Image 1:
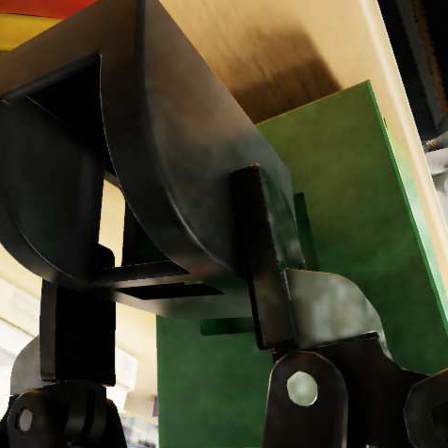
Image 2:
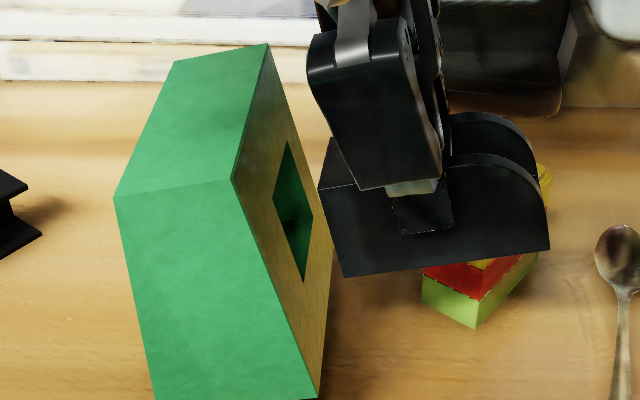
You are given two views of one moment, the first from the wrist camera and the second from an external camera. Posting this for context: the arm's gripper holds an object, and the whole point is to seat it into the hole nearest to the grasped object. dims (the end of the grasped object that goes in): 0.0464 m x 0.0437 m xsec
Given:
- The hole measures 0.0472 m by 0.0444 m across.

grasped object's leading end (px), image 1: [231, 250]
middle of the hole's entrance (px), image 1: [252, 267]
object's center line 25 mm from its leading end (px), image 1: [193, 222]
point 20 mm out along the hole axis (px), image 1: [226, 249]
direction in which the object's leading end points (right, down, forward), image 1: [0.54, 0.38, 0.75]
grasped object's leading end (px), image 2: [335, 204]
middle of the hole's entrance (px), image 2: [294, 208]
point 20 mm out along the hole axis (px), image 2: [340, 201]
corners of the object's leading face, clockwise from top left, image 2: [328, 130], [351, 215], [343, 280], [316, 190]
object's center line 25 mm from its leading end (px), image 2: [395, 196]
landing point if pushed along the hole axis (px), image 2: [294, 210]
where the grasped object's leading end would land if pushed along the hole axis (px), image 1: [253, 266]
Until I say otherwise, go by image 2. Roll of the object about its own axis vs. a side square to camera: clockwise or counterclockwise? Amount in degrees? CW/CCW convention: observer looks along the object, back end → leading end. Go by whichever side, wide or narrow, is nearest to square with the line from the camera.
35° counterclockwise
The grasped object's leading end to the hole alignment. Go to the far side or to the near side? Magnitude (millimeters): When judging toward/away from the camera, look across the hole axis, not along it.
0.4 mm to the far side
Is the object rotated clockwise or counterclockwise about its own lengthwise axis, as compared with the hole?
clockwise
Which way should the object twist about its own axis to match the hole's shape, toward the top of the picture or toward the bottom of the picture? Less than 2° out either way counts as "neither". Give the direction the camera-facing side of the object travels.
down
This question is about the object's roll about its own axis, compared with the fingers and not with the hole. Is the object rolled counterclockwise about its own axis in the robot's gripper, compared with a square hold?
no
